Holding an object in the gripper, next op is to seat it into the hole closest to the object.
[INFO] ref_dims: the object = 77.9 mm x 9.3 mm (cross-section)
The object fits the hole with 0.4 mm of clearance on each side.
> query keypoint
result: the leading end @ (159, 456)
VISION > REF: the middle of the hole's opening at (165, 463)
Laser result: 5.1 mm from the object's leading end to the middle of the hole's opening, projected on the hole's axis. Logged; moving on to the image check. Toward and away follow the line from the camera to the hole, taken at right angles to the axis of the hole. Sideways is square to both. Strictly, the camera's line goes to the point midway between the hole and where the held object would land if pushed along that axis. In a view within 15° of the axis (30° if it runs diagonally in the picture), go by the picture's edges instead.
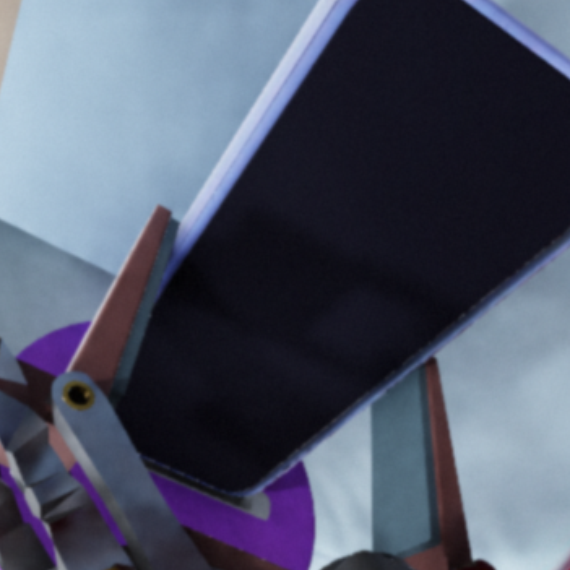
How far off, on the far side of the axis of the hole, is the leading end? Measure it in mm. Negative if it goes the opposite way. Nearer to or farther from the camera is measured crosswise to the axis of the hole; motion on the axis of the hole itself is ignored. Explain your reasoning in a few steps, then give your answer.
Leading end at (159, 456), hole at (165, 463)
Gap along the axis ≈ 5.1 mm
Pushed straight in, it lands at (153, 463)
Its miss has a component of 7.9 px toward the camera
Scale that way ≈ 2.09 px/mm
Offset = 7.9 / 2.09 = 3.8 mm
Answer: -3.8
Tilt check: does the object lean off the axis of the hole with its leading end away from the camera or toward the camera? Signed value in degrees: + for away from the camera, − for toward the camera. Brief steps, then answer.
Leading end at (159, 456)
50 mm back along its center line: (228, 380)
If it were straight, that would be at (227, 384)
The difference has a component of 4.5 px away from the camera
At about 2.14 px/mm, that's 4.5 / 2.14 = 2.1 mm
Its tail end leans asin(2.1 / 50) = 2° that way, so its leading end points toward the camera
Answer: -2
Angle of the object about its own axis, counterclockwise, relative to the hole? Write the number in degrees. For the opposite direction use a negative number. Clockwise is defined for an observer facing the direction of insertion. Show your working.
Across its leading end, its midline runs from (79, 421) to (233, 490)
Matched to the hole, that would run from (79, 421) to (233, 489)
So it's rolled about 1° clockwise
Answer: -1
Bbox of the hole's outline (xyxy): [69, 415, 253, 510]
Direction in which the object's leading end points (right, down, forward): [-0.45, 0.57, 0.68]
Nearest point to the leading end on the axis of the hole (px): (171, 457)
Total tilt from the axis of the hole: 2 degrees
